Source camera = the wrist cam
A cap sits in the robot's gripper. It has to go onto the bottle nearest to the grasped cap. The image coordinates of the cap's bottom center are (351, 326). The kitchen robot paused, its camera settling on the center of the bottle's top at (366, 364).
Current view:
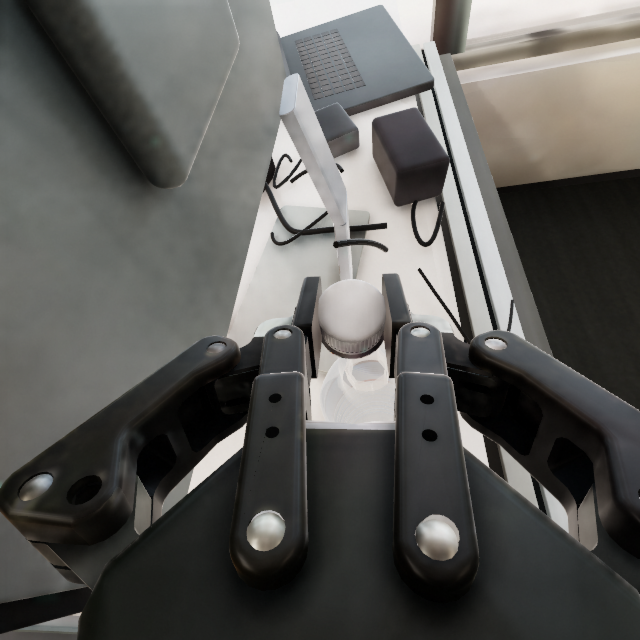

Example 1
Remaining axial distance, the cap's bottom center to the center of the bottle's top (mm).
37 mm

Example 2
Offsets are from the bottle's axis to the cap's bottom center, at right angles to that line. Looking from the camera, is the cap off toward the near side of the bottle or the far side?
Far side

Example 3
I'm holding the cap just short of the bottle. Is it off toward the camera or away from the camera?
It's off away from the camera.

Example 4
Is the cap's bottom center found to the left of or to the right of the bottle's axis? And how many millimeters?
left, 3 mm

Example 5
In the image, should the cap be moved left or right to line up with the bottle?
Right

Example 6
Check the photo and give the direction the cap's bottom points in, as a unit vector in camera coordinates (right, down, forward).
[0.09, 0.42, 0.90]

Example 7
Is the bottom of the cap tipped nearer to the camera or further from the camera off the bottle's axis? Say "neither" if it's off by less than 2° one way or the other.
further

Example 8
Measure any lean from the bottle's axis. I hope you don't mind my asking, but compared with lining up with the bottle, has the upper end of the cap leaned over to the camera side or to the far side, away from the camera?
Camera side

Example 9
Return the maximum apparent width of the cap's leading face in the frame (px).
69 px

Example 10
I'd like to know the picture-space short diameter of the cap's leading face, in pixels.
63 px

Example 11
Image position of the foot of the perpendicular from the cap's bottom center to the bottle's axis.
(360, 327)

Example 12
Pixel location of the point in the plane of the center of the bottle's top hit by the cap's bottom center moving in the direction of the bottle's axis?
(359, 364)

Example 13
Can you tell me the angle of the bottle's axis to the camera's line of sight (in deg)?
24°

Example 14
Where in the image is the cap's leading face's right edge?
(386, 321)

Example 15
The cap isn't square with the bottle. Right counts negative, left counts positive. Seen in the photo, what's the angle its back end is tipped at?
-4°

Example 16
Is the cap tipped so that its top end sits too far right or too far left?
right

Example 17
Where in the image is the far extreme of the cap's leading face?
(346, 296)

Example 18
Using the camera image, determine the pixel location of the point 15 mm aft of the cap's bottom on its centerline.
(351, 310)

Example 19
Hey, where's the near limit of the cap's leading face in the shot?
(357, 359)
